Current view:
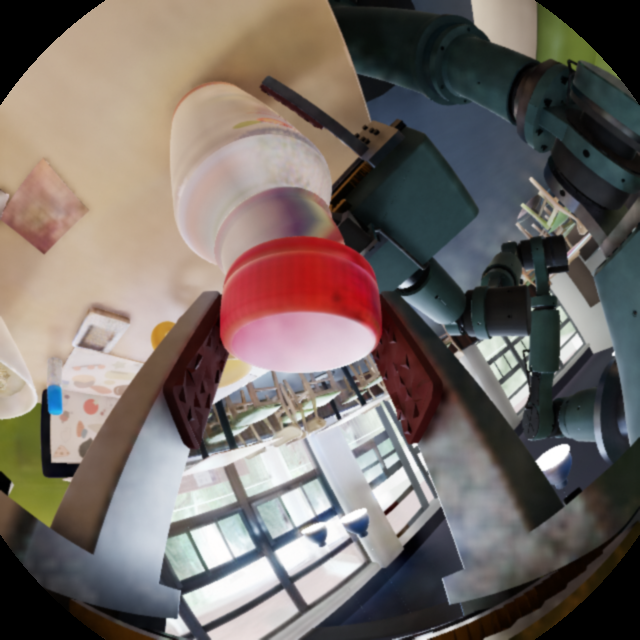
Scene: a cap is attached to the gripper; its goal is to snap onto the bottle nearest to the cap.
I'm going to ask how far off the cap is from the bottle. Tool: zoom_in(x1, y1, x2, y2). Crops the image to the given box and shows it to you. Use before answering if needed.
zoom_in(140, 160, 400, 420)
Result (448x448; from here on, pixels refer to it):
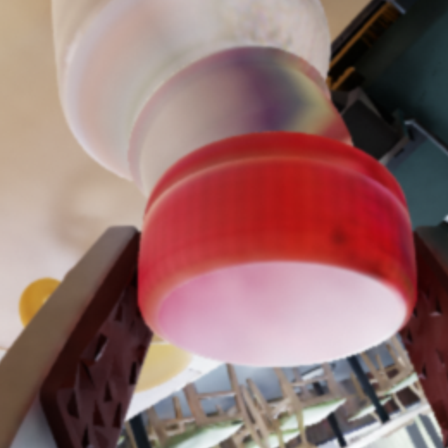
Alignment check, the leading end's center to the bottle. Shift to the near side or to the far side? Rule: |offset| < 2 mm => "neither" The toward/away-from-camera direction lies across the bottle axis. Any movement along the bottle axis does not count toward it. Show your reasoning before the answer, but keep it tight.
Leading end at (276, 226), bottle at (259, 188)
Gap along the axis ≈ 8.4 mm
Pushed straight on, it lands at (257, 188)
Its miss has a component of 0.9 px to the near side
Scale that way ≈ 3.6 px/mm
Offset = 0.9 / 3.6 = 0.2 mm
Answer: neither
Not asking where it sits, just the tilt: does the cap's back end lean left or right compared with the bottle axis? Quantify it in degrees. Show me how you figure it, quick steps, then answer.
Leading end at (276, 226)
10 mm back along its center line: (277, 281)
If it were straight, that would be at (302, 276)
The difference has a component of 24.6 px left
At about 6.78 px/mm, that's 24.6 / 6.78 = 3.6 mm
Its back end leans asin(3.6 / 10) = 21° that way, so its leading end points right
Answer: Left, 21 deg
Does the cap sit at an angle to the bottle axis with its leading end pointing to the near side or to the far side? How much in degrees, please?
Far side, 7 deg
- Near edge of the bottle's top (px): (223, 118)
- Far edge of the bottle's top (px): (284, 237)
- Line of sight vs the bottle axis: 52 deg
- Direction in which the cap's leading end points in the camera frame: [-0.05, -0.87, 0.50]
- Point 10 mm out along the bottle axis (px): (282, 233)
